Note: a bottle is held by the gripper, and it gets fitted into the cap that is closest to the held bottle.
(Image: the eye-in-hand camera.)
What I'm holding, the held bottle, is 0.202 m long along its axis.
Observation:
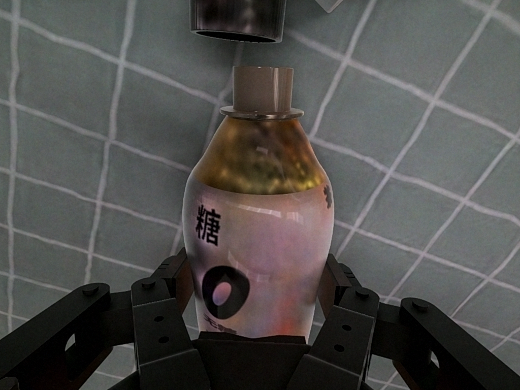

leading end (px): (263,67)
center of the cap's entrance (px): (236,37)
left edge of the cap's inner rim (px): (196,33)
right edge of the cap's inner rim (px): (276,41)
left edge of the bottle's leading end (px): (232,66)
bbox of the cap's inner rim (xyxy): [196, 31, 275, 42]
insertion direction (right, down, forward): [0.09, -0.91, -0.42]
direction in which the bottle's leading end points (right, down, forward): [0.03, -0.92, -0.39]
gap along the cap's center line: 9 mm
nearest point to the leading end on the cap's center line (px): (235,64)
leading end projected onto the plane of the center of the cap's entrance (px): (265,40)
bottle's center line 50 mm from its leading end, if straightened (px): (252,192)
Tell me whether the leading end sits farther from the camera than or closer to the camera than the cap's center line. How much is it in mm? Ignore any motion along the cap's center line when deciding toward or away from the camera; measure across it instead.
Can't tell exactly from this view: probably between 3 mm closer and 11 mm farther. A closer look or another angle would help.
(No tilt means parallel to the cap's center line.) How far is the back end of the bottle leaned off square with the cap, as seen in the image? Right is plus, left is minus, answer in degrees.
3°
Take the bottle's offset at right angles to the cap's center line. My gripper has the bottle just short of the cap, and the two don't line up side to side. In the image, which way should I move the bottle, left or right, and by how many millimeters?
Left, 10 mm
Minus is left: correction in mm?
-10 mm
